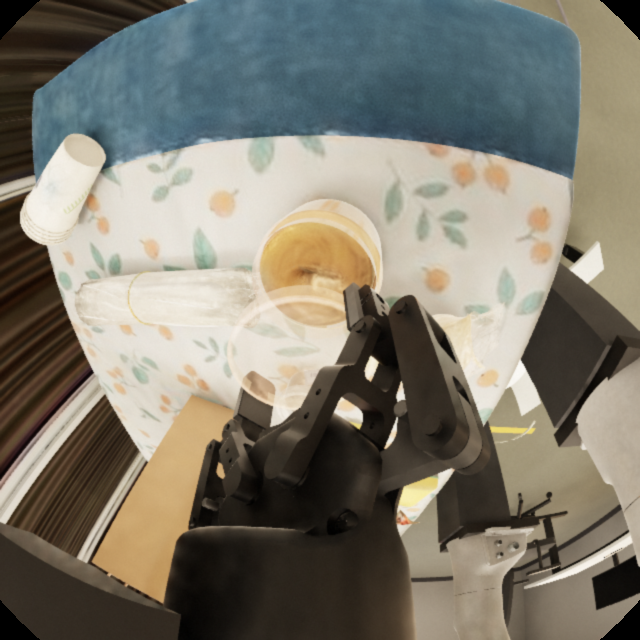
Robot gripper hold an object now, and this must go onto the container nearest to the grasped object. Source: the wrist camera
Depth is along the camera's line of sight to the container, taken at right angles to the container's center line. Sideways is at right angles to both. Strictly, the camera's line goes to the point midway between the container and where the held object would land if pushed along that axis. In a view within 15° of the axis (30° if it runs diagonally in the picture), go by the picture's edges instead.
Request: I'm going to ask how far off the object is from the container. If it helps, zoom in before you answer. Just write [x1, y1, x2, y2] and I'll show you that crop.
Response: [150, 170, 430, 450]
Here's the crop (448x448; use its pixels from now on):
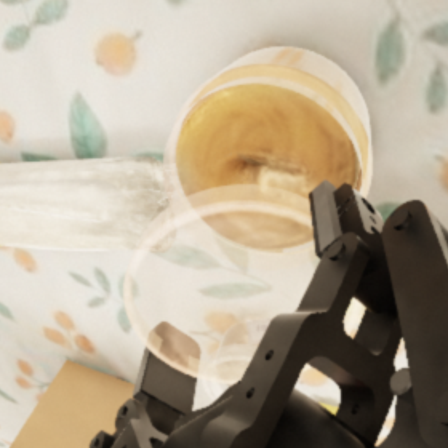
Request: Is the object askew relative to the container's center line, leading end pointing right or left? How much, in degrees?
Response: 13 degrees left
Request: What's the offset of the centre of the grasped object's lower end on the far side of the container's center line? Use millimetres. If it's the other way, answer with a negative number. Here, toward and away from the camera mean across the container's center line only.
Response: 28.5
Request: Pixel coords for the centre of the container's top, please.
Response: (263, 171)
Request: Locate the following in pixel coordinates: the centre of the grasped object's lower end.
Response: (244, 289)
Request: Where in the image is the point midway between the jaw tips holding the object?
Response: (248, 271)
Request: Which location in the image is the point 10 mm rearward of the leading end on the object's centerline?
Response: (244, 307)
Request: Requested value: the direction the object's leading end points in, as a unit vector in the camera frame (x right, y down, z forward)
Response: [-0.05, -0.54, 0.84]
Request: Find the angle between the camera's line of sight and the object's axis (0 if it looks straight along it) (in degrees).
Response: 39
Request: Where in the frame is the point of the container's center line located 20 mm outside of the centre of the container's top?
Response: (252, 193)
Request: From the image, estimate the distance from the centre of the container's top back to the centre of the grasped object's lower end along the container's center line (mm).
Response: 34.9
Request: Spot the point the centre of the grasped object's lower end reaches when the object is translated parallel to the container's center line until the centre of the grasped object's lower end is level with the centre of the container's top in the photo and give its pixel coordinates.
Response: (262, 238)
